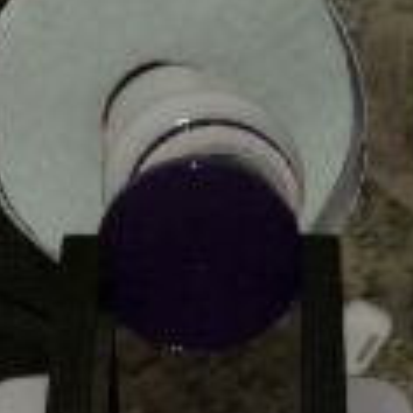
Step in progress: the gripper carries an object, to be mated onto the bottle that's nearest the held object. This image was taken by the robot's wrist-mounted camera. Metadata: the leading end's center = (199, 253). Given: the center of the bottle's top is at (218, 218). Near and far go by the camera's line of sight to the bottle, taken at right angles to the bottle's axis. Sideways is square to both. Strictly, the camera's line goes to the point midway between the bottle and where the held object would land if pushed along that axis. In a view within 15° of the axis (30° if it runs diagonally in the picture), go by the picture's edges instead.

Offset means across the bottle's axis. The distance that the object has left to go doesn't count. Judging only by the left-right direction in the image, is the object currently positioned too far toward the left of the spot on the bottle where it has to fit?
Yes
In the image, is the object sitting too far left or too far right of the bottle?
Left
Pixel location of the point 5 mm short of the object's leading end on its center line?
(198, 264)
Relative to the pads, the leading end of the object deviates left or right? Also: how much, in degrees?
Hard to tell from this view: somewhere between 16 degrees left and 15 degrees right. I'd look again from closer, or from another side.
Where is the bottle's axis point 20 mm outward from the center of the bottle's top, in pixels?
(235, 251)
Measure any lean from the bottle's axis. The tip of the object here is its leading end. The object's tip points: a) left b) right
b
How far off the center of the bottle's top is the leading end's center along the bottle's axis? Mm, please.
20 mm
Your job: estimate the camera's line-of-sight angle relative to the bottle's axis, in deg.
20
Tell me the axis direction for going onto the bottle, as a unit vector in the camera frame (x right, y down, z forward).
[-0.14, -0.40, 0.91]
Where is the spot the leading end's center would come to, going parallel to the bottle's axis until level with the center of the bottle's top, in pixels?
(187, 220)
